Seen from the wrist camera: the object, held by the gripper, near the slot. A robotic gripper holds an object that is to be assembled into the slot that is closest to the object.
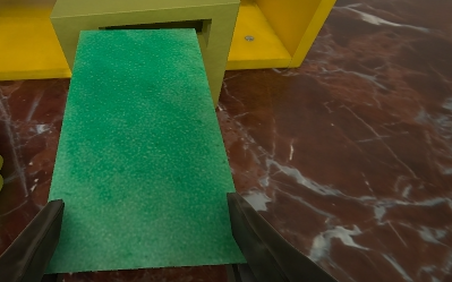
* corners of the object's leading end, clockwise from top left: (80, 30), (194, 28), (189, 53), (87, 56)
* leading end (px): (138, 42)
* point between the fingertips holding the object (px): (143, 199)
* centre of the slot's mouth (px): (155, 38)
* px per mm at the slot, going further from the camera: 1.3

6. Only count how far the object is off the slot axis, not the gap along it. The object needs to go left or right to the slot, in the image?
Right

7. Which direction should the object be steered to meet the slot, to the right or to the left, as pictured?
It should be steered to the right.
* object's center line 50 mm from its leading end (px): (140, 108)

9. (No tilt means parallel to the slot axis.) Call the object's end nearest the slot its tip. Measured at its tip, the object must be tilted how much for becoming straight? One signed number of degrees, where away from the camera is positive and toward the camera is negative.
+6°

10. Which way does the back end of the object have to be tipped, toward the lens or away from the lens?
Toward the lens
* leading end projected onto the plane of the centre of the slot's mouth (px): (138, 39)

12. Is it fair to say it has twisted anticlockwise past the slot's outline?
No

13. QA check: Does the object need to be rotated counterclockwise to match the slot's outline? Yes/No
Yes
